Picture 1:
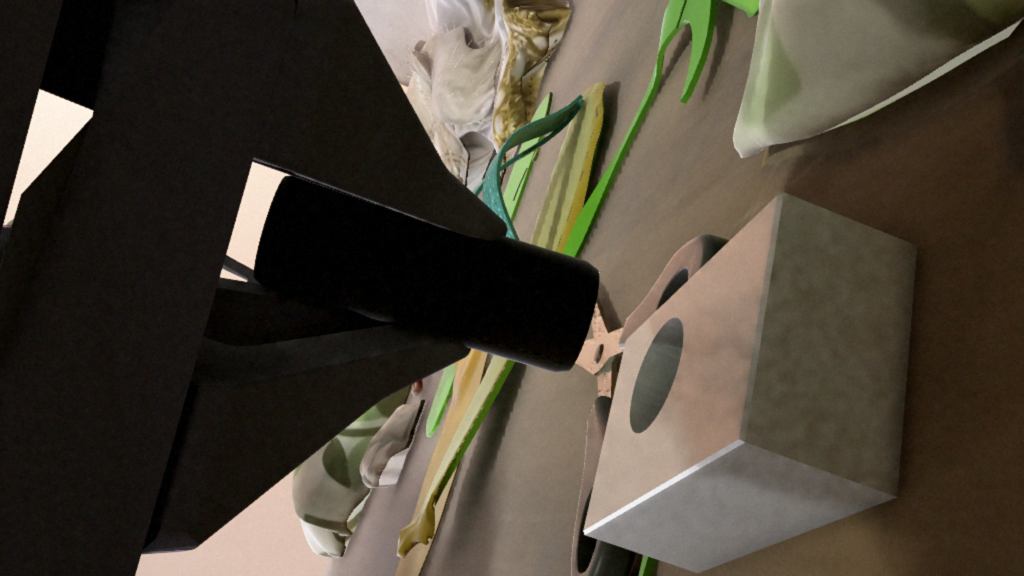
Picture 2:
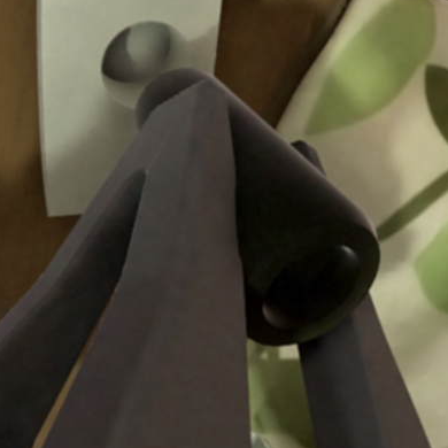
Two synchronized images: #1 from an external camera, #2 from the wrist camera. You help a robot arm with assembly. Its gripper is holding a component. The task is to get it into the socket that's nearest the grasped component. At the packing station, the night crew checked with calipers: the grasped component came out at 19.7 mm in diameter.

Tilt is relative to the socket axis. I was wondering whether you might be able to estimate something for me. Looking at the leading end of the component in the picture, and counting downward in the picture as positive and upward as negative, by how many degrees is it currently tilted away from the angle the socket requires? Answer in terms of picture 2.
+4°

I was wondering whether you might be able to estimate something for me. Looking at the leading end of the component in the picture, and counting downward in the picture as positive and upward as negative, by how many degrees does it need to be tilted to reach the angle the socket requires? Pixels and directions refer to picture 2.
-4°

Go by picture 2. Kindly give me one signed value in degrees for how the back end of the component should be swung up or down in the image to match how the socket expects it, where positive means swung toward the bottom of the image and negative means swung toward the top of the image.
+4°

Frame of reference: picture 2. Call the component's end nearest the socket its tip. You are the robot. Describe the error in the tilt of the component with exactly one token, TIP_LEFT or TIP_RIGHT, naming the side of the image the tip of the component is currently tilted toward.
TIP_RIGHT

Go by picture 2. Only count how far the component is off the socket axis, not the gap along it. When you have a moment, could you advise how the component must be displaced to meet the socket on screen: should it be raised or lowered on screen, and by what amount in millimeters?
Raised, 4.3 mm

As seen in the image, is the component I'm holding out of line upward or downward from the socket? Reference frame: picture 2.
downward

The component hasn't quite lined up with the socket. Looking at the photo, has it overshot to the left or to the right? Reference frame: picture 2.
It has overshot to the right.

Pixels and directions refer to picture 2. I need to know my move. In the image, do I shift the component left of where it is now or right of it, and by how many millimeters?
Left of it, 2.5 mm

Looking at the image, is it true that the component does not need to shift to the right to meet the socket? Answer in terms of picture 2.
Yes
